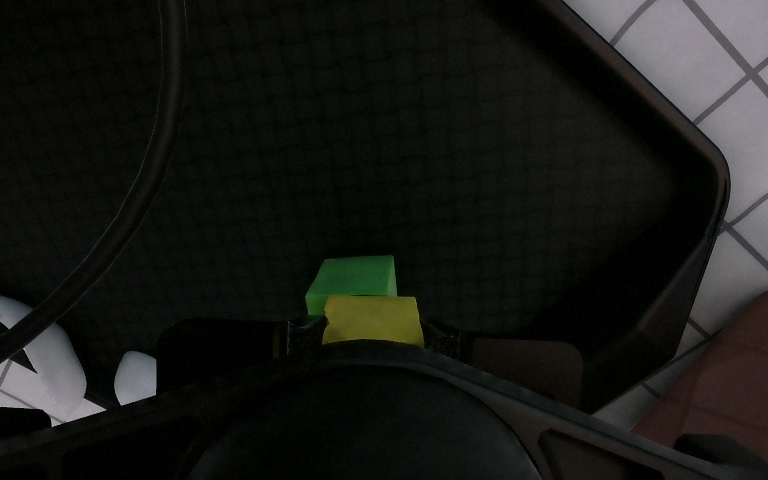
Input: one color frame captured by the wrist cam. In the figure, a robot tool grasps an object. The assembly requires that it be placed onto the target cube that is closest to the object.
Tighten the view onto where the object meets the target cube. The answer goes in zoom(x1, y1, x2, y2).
zoom(270, 210, 490, 430)
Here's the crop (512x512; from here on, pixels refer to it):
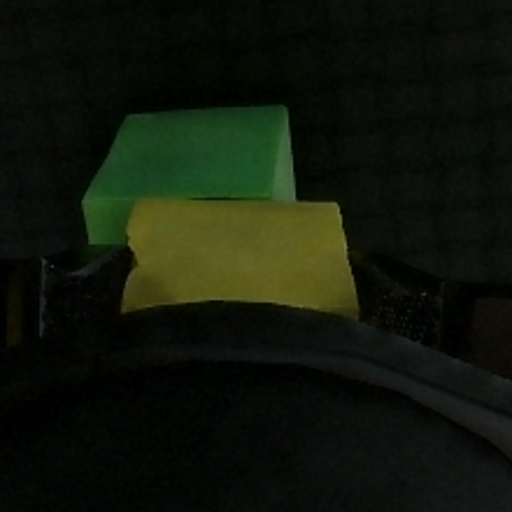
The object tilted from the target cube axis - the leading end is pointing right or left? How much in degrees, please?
left, 4.3 deg
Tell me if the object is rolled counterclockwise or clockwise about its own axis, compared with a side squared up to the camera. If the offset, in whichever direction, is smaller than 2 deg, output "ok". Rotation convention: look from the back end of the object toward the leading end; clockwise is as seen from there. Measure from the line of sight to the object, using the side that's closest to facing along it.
ok
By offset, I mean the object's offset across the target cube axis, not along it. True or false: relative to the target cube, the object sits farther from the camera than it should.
False
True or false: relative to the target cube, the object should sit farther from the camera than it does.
True
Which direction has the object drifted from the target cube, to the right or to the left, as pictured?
It has drifted to the right.
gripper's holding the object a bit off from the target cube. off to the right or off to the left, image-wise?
to the right
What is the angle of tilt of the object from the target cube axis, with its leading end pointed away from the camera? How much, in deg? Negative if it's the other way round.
9.6
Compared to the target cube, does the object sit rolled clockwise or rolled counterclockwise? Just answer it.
clockwise
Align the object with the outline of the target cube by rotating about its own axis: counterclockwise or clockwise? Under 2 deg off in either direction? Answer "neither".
counterclockwise
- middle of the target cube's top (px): (185, 278)
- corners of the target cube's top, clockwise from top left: (77, 202), (270, 196), (287, 349), (109, 351)
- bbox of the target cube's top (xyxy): [77, 196, 287, 351]
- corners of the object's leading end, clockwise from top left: (136, 194), (340, 199), (329, 366), (136, 363)
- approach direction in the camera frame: [0.09, -0.42, 0.91]
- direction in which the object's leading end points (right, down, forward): [-0.02, -0.28, 0.96]
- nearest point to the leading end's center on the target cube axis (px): (181, 292)
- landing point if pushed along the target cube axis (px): (238, 269)
